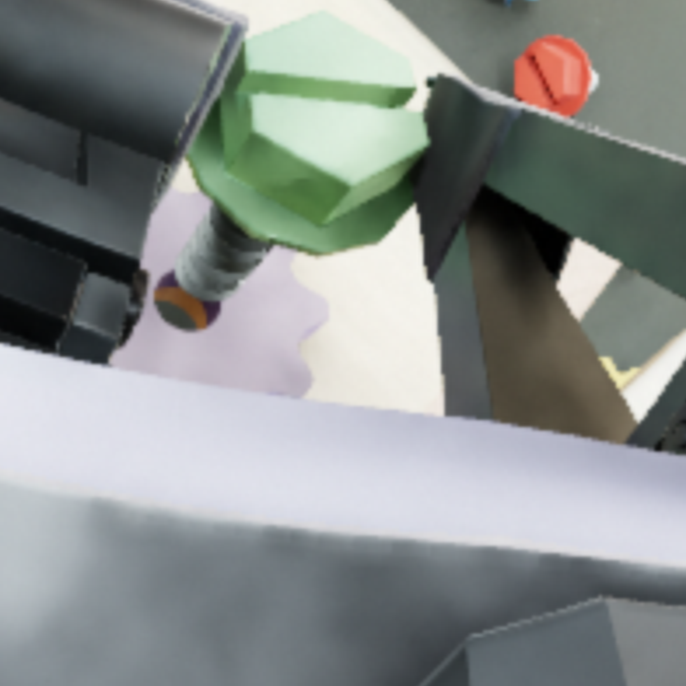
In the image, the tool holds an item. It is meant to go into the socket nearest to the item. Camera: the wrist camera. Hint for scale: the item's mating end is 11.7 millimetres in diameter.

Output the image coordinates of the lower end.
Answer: (202, 274)
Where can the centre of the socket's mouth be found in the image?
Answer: (187, 299)
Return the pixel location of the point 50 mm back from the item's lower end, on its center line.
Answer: (310, 123)
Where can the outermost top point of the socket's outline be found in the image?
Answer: (188, 268)
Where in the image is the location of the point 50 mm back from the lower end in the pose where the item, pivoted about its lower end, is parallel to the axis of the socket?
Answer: (311, 127)
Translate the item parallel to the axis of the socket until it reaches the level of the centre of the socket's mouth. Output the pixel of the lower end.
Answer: (193, 286)
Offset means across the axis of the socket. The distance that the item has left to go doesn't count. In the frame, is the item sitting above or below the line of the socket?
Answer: Above
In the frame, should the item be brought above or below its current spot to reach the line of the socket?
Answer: Below
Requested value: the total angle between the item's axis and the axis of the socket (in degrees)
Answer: 1°
